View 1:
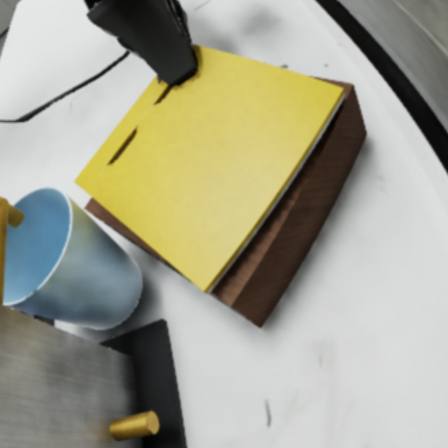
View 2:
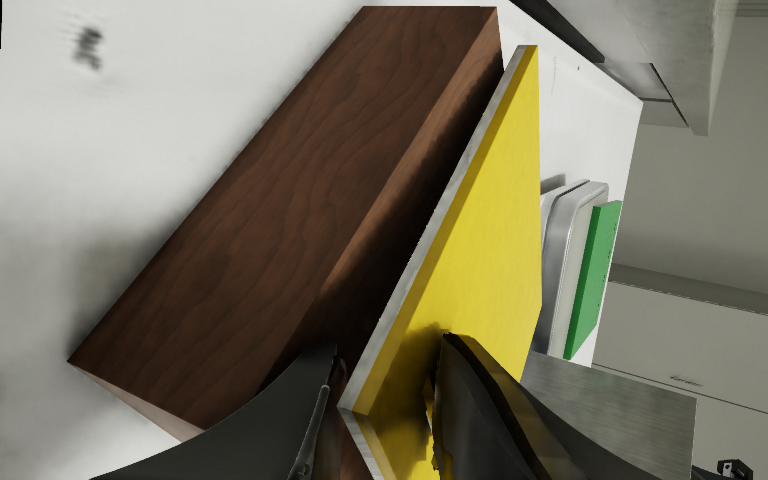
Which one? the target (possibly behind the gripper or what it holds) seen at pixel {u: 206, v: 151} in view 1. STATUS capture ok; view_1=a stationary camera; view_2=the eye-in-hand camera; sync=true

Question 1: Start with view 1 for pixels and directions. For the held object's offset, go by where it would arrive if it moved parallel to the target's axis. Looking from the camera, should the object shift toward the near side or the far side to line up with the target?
Far side
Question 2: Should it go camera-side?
No.
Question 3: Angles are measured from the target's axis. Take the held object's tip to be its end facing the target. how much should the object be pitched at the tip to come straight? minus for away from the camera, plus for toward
+4°
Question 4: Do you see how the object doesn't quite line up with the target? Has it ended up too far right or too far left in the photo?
It's ended up too far left.
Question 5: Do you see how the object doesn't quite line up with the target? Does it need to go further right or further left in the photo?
It needs to go further right.
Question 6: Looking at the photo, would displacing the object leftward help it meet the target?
No
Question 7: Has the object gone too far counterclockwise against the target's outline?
No
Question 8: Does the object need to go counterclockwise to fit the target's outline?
Yes
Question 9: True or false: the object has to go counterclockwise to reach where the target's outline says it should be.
True.
